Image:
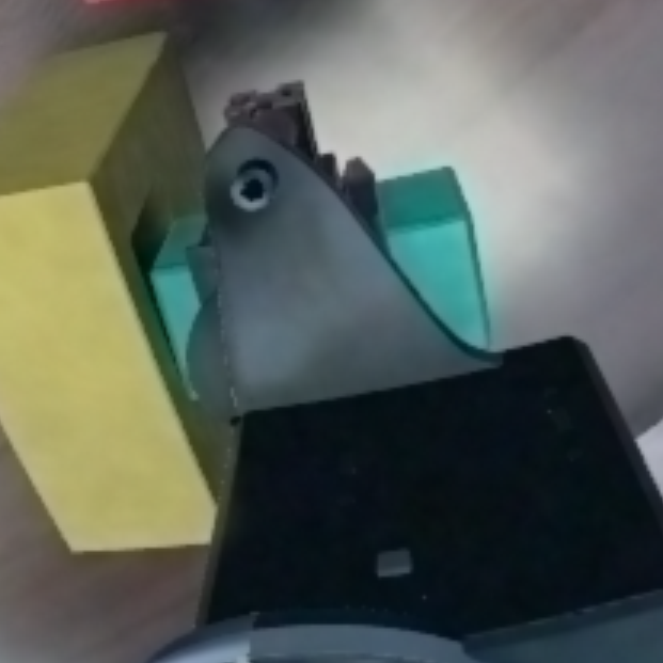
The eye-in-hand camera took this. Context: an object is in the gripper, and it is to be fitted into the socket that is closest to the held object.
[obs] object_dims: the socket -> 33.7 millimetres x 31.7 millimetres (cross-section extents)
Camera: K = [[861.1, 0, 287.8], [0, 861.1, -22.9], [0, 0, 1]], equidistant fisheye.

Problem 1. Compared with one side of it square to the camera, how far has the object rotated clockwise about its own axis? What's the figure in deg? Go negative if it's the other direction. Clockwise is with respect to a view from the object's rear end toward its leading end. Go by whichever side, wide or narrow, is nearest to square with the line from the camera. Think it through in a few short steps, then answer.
Across its leading end, its midline runs from (160, 241) to (198, 366)
Square to the camera, that would run from (168, 236) to (191, 377)
So it's rolled about 26° counterclockwise
=> -26
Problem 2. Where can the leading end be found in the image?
(179, 306)
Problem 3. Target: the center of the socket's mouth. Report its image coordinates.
(168, 272)
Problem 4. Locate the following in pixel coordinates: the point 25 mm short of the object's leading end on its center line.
(300, 287)
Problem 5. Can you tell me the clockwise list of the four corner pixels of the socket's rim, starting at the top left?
(157, 168), (199, 297), (182, 383), (129, 240)
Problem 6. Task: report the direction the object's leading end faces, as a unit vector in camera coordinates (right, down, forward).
[-0.97, 0.21, 0.08]
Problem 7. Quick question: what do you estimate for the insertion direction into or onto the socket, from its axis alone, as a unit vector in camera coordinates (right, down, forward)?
[-0.97, 0.23, 0.07]
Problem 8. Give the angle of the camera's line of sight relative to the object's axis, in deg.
74
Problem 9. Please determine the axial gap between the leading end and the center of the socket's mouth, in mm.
1.0
